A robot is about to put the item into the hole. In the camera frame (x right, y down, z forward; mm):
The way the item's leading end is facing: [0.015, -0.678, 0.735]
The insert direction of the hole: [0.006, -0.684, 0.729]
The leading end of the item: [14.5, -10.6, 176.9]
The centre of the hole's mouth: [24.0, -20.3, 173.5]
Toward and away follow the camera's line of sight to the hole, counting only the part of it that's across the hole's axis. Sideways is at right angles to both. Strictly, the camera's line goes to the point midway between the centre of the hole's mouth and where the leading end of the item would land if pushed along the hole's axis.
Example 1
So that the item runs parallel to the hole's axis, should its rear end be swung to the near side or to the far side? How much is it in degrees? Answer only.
1° to the far side
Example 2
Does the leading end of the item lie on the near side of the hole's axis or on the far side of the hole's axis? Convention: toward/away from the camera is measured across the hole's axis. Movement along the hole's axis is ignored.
Far side
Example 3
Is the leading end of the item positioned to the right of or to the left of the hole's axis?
Left
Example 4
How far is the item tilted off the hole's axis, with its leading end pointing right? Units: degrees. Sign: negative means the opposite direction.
0
